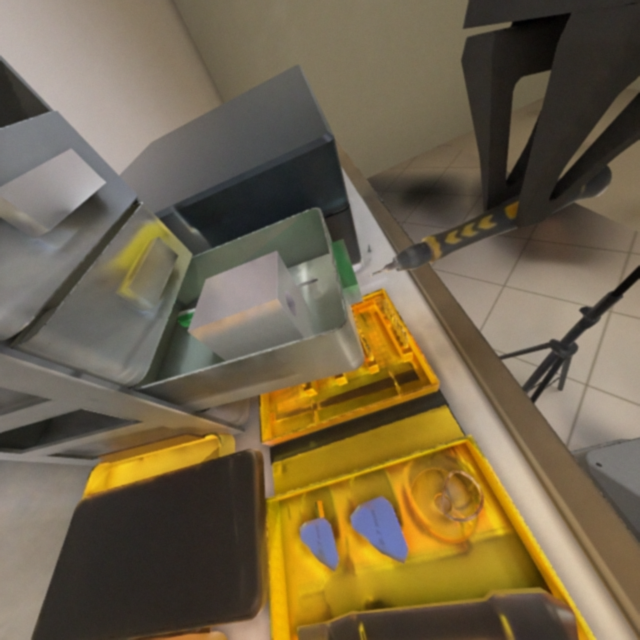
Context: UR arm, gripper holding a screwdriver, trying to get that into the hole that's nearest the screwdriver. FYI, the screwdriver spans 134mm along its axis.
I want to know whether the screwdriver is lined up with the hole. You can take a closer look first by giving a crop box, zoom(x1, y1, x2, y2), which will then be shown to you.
zoom(250, 170, 490, 410)
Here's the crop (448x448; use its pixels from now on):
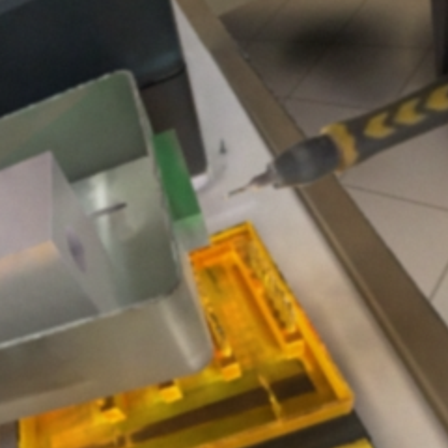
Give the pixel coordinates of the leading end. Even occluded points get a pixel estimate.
[222, 197]
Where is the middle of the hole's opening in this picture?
[77, 249]
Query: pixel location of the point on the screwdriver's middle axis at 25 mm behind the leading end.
[297, 166]
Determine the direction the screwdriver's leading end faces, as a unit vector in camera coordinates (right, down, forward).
[-0.92, 0.39, 0.05]
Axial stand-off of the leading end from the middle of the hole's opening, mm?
50.2 mm
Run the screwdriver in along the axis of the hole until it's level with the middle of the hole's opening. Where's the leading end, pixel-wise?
[77, 249]
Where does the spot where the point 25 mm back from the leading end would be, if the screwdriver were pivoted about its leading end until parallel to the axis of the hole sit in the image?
[302, 169]
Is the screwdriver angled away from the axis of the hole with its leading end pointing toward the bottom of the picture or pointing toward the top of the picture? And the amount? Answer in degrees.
3.4° down
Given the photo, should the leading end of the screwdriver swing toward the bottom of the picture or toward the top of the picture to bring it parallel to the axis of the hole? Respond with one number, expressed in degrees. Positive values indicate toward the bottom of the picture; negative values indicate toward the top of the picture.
-3.4
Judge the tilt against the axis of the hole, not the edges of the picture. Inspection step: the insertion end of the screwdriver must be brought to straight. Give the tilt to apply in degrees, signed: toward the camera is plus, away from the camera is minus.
-7.1°
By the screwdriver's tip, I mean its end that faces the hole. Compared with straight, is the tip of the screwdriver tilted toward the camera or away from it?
The tip is tilted 7.1° toward the camera.
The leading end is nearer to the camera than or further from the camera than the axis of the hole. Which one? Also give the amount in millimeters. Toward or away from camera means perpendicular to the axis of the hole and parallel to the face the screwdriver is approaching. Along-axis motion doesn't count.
Hard to tell from this view: somewhere between 2.0 mm nearer and 9.0 mm further. I'd look again from closer, or from another side.
